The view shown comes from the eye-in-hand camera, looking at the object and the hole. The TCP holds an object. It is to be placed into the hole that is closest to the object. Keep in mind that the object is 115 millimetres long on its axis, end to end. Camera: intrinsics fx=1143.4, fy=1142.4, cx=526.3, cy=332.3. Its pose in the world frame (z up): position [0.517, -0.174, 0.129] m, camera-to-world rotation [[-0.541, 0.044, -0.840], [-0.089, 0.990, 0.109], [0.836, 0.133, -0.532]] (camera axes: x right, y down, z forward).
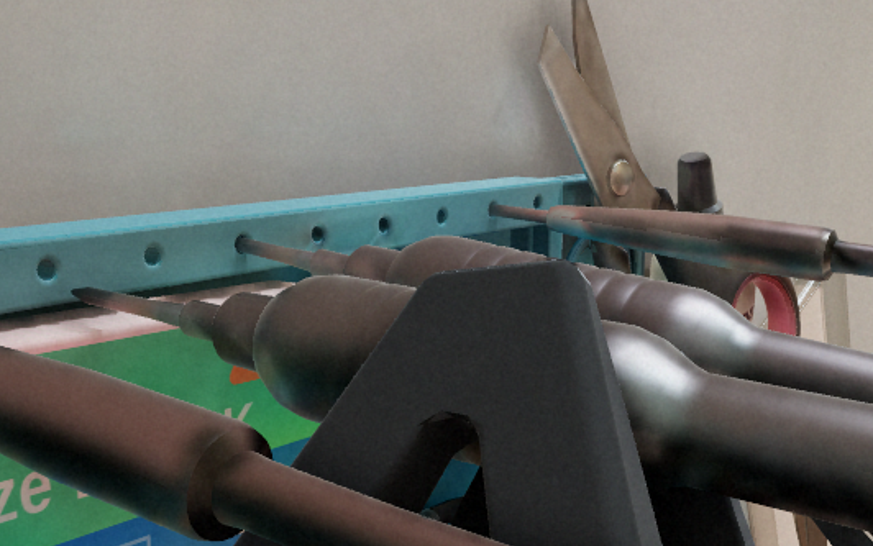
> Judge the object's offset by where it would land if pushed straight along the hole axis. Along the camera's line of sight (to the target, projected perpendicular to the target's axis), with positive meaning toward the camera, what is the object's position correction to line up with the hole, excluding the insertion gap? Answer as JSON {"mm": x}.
{"mm": 3}
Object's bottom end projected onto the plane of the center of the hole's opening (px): [66, 290]
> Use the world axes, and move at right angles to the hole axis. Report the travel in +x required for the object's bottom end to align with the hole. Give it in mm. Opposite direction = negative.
+3
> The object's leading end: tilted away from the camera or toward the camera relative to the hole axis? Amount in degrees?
0°
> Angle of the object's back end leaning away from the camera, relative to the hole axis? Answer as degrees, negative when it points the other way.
0
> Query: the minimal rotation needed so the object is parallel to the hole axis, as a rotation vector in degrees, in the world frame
[1, 0, 0]
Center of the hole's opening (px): [48, 270]
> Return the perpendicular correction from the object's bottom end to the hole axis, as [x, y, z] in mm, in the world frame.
[2.5, -2.4, 0.0]
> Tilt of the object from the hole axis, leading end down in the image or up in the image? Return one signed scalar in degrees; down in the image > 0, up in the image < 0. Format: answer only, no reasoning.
-1
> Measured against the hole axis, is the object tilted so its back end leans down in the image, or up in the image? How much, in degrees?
1° down
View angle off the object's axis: 36°
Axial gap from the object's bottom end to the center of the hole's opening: 1 mm
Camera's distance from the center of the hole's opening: 14.4 cm
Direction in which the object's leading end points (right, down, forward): [-0.83, -0.16, 0.53]
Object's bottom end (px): [73, 291]
